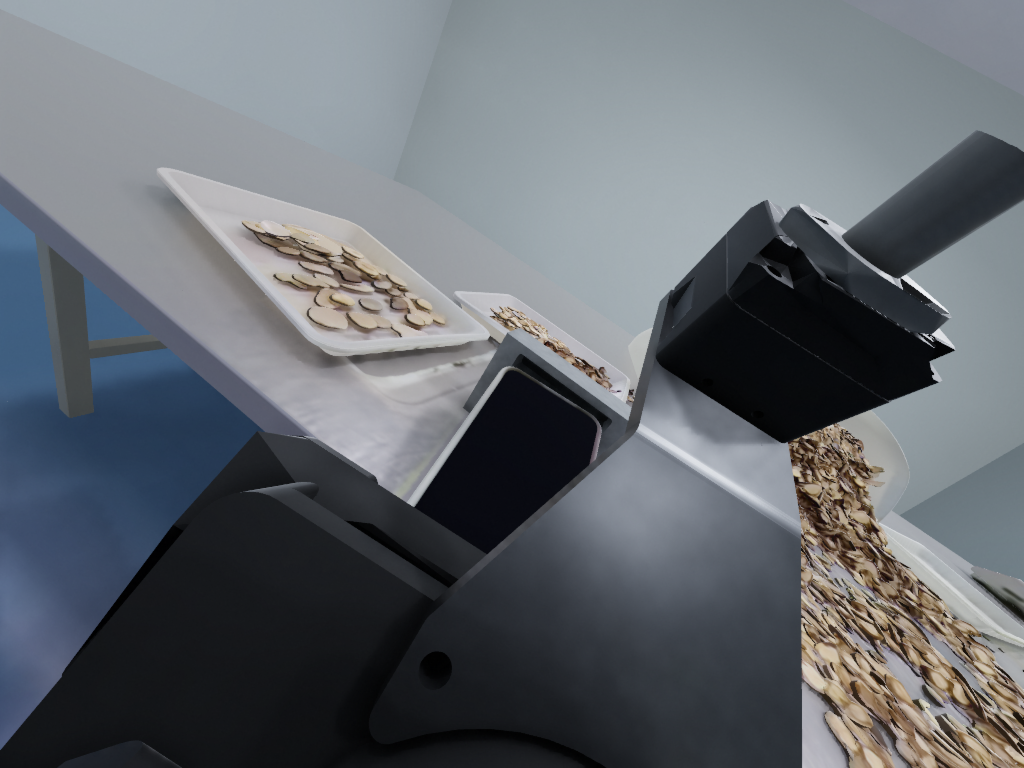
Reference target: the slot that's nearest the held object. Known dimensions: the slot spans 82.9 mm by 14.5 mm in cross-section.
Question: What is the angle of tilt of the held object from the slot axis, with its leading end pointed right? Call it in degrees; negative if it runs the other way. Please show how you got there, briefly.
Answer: Leading end at (552, 395)
50 mm back along its center line: (530, 446)
If it were straight, that would be at (531, 422)
The difference has a component of 1.6 px left
At about 1.68 px/mm, that's 1.6 / 1.68 = 1.0 mm
Its tail end leans asin(1.0 / 50) = 1° that way, so its leading end points right
Answer: 1
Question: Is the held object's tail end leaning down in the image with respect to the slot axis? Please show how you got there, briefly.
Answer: Leading end at (552, 395)
50 mm back along its center line: (530, 446)
If it were straight, that would be at (531, 422)
The difference has a component of 26.4 px down in the image
At about 1.59 px/mm, that's 26.4 / 1.59 = 16.6 mm
Its tail end leans asin(16.6 / 50) = 19° that way, so its leading end points up in the image
Answer: yes
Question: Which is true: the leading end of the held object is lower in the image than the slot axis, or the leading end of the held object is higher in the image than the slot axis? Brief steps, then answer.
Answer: Leading end at (552, 395), slot at (559, 393)
Gap along the axis ≈ 10.8 mm
Pushed straight in, it lands at (556, 391)
Its miss has a component of 2.0 px up in the image
Scale that way ≈ 1.3 px/mm
Offset = 2.0 / 1.3 = 1.5 mm
Answer: higher
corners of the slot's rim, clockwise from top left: (519, 352), (613, 421), (600, 435), (510, 367)
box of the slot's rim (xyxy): [510, 352, 613, 435]
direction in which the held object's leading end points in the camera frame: [0.35, -0.57, 0.74]
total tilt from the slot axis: 19 deg
